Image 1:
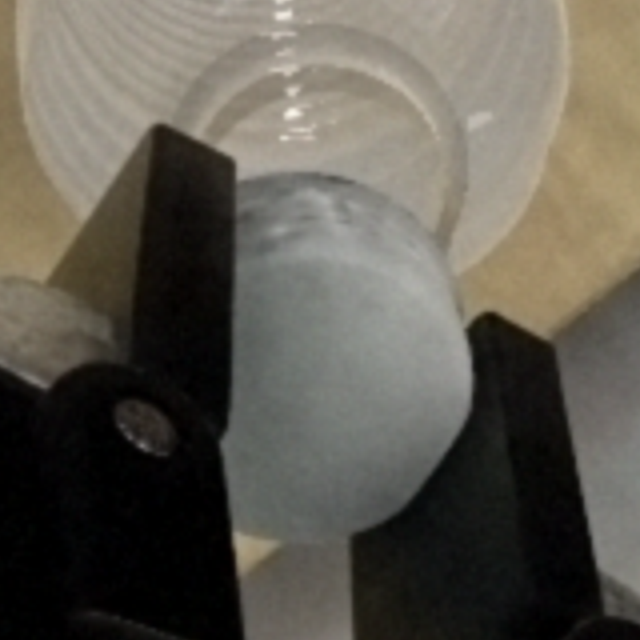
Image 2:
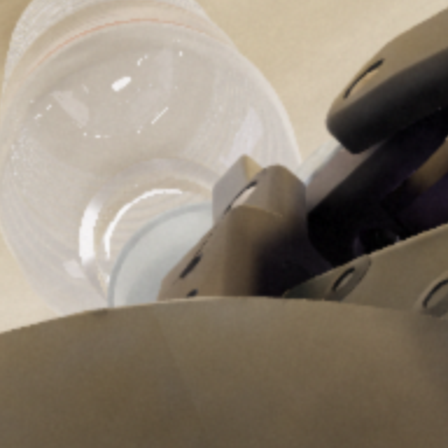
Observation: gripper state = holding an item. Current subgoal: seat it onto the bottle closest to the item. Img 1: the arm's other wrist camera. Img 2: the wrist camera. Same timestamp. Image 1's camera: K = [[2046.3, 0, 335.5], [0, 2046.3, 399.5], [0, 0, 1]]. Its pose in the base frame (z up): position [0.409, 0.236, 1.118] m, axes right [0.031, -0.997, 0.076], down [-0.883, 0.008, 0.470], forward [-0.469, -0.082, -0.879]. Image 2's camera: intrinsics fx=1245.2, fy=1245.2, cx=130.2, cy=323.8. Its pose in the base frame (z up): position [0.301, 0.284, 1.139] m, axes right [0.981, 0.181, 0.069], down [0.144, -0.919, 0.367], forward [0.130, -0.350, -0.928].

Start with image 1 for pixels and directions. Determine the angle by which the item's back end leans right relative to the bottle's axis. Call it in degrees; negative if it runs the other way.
+3
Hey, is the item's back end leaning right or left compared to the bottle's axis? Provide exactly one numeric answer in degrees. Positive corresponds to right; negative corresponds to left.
+3
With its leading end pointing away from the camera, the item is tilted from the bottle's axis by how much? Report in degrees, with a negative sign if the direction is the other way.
+1
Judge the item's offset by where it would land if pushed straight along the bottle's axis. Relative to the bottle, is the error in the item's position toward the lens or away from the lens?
Toward the lens
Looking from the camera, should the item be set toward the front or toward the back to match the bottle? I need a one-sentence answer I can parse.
It should be set toward the back.
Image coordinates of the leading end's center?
(290, 335)
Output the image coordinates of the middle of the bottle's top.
(317, 189)
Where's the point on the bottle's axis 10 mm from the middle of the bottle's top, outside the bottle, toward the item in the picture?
(324, 229)
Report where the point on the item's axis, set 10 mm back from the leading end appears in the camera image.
(304, 389)
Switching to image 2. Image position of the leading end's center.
(203, 292)
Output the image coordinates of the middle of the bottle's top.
(167, 248)
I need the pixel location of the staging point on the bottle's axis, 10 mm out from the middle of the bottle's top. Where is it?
(172, 266)
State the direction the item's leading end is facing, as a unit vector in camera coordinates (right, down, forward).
[-0.09, -0.42, 0.90]
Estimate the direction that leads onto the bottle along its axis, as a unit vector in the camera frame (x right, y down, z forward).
[-0.07, -0.37, 0.93]
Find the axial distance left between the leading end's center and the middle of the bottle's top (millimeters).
34.9 mm
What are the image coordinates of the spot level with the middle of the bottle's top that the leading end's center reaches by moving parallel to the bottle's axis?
(179, 223)
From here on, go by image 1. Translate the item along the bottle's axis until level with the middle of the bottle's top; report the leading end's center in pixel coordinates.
(270, 177)
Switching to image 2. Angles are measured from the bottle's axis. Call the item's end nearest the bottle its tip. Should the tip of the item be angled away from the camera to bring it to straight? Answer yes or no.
yes
